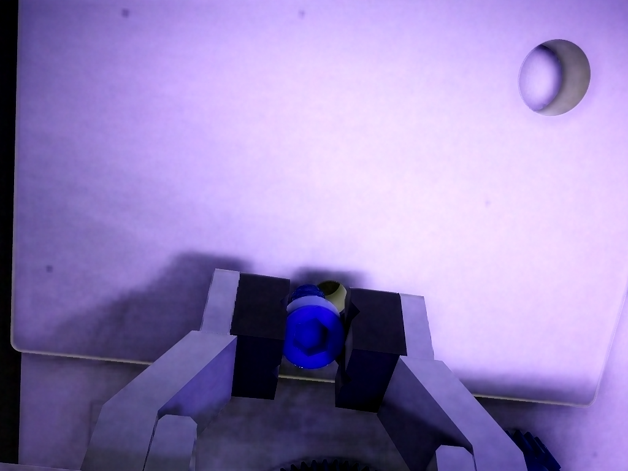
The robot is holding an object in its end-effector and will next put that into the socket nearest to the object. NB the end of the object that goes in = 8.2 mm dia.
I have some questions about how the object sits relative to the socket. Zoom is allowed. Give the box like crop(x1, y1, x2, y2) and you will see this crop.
crop(250, 250, 390, 390)
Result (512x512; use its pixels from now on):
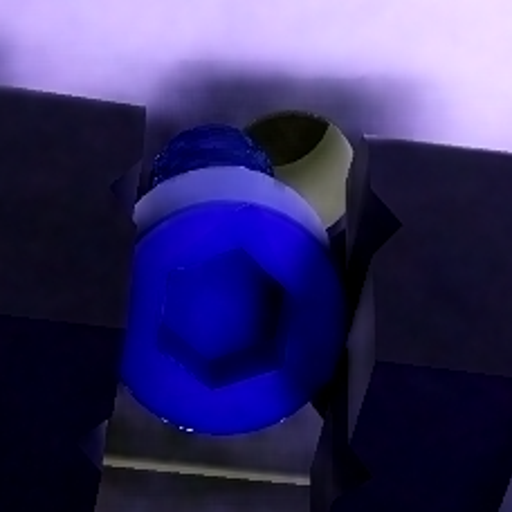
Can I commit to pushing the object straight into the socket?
Not yet. Swing the object's tail end 7° further from the camera, pivoting on its leading end. Move the object 5.1 mm to the right and 1.9 mm further from the camera. Then slide it straight in.
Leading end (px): [212, 185]
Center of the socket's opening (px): [289, 176]
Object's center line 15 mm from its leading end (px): [220, 247]
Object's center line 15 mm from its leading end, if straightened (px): [228, 277]
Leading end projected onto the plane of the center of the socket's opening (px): [209, 168]
